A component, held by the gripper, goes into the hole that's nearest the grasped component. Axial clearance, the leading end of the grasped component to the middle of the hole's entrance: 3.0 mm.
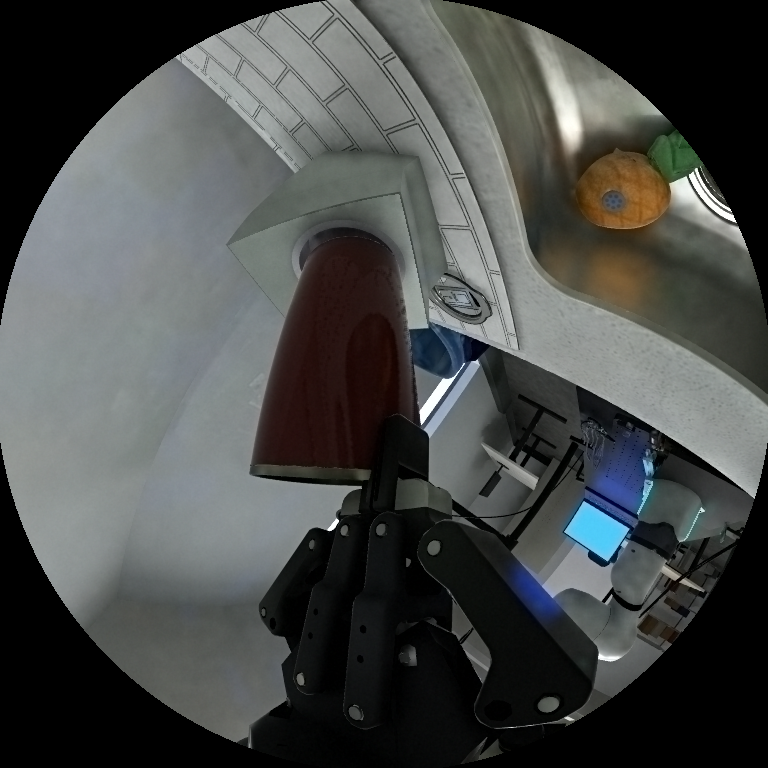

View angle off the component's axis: 43.1°
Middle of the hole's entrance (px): [347, 268]
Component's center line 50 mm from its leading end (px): [346, 327]
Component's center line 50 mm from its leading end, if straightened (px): [339, 326]
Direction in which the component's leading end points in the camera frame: [0.00, -0.92, 0.40]
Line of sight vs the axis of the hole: 41.9°

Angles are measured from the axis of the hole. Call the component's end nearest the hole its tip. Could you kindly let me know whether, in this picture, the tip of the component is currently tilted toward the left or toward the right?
The tip is tilted toward the left.

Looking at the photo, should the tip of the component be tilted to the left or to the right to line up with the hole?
To the right.
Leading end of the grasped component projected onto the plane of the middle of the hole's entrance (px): [352, 270]

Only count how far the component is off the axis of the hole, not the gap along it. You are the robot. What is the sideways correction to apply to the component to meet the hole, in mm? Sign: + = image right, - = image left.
-4.0 mm

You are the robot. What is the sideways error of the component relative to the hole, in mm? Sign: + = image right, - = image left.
+4.0 mm
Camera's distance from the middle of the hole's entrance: 20.2 cm
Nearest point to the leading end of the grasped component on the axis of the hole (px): [346, 271]
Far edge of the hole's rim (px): [339, 300]
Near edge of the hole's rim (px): [357, 228]
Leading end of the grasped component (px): [351, 272]
